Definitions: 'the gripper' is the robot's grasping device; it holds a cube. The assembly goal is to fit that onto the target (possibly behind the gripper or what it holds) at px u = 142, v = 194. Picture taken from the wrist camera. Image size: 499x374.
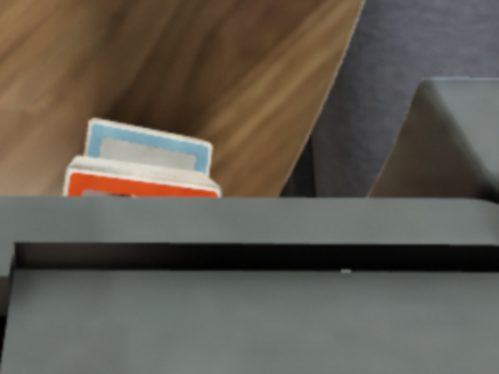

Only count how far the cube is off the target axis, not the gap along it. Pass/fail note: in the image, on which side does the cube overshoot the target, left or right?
Left
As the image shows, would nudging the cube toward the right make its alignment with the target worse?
No
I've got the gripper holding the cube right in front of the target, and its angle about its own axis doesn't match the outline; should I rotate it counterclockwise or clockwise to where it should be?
Rotate it 3° clockwise.
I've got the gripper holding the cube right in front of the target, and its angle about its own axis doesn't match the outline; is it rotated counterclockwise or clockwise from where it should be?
It's rotated 3° counterclockwise from where it should be.
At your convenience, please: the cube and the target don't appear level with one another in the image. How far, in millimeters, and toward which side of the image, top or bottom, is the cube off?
Toward the bottom, 7.2 mm
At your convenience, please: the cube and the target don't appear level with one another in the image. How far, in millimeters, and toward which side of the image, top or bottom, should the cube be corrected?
Toward the top, 7.2 mm
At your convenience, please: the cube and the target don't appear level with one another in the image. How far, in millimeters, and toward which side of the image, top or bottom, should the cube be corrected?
Toward the top, 7.2 mm
